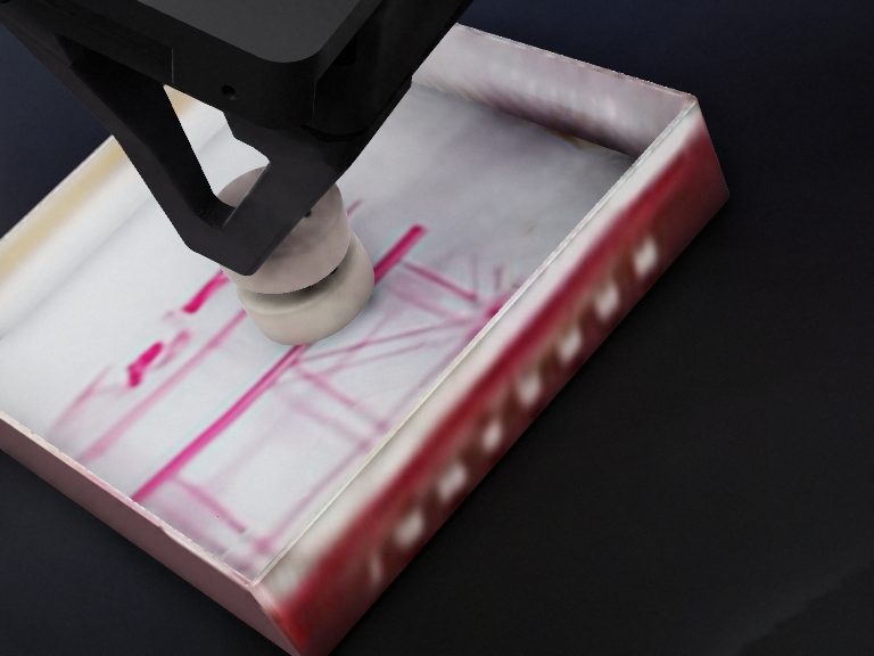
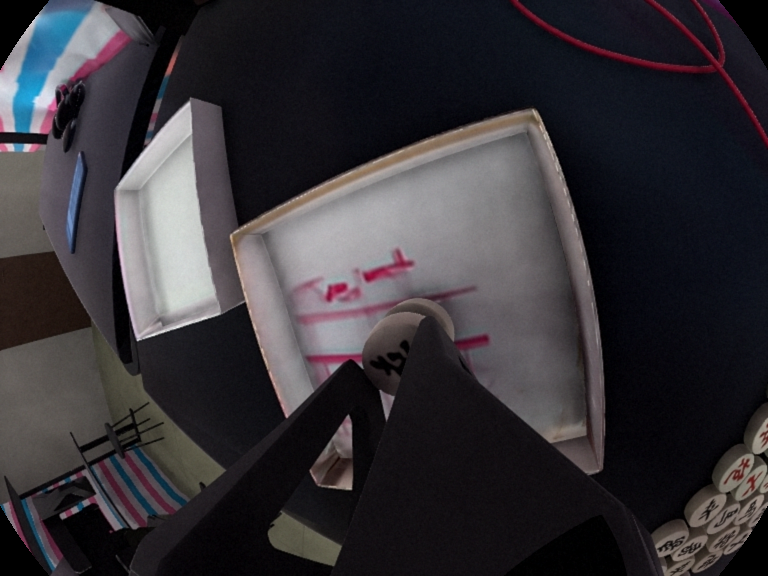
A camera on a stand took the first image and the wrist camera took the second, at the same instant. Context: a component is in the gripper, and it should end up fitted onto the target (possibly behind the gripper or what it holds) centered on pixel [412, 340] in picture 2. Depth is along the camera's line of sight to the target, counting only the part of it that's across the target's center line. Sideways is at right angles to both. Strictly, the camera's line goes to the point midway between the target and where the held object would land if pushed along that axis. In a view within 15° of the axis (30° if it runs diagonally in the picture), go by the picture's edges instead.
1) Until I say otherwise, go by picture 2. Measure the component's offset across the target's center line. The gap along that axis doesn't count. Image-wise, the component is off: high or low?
Low
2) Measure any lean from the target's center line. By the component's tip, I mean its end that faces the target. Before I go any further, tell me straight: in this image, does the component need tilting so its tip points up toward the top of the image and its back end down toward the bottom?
No
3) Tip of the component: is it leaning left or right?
Left.
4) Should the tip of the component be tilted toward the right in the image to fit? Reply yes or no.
yes
